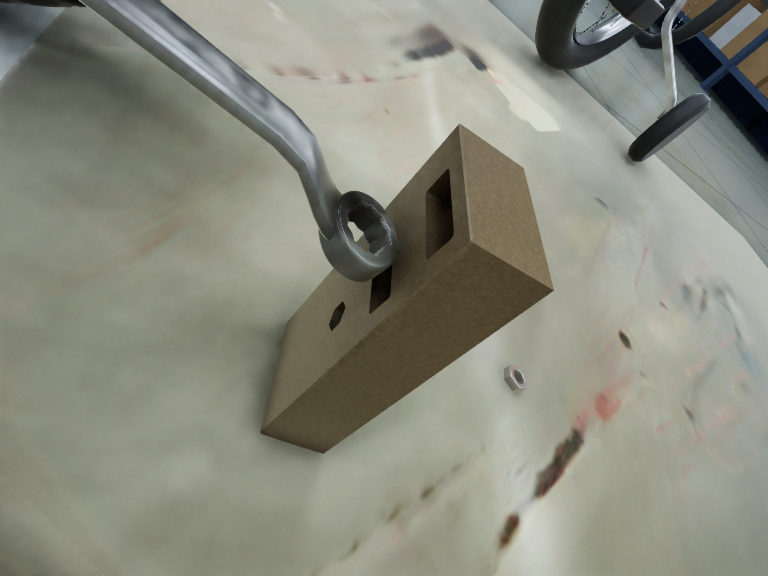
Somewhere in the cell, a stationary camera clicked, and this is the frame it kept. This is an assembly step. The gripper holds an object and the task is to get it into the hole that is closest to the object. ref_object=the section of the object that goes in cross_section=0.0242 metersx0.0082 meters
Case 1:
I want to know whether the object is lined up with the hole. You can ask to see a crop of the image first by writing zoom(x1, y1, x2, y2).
zoom(0, 0, 470, 470)
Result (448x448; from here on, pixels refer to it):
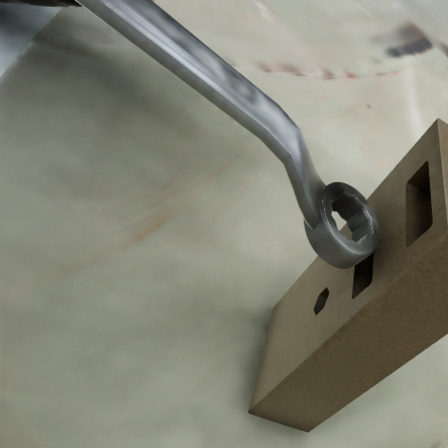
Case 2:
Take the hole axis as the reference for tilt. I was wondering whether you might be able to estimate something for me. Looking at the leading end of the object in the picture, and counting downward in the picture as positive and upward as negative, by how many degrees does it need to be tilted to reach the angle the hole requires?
-7°
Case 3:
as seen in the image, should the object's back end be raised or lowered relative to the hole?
it should be lowered.
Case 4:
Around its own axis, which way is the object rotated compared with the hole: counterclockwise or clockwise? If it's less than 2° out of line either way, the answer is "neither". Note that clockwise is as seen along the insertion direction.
neither
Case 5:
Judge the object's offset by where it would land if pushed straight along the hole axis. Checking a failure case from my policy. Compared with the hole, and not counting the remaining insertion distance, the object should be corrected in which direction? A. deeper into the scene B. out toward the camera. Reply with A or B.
A
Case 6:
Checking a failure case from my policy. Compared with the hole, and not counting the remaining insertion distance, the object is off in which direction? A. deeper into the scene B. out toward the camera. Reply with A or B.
B
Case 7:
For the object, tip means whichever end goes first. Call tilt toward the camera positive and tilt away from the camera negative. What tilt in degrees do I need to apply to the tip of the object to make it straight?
+4°
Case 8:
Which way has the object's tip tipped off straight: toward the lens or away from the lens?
Away from the lens, by 4°.
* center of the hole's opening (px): (364, 257)
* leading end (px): (370, 245)
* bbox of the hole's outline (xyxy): [351, 215, 376, 302]
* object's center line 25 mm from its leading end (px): (294, 189)
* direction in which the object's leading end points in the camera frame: [0.74, 0.50, 0.45]
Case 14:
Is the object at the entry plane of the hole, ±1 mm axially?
yes
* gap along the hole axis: 0.9 mm
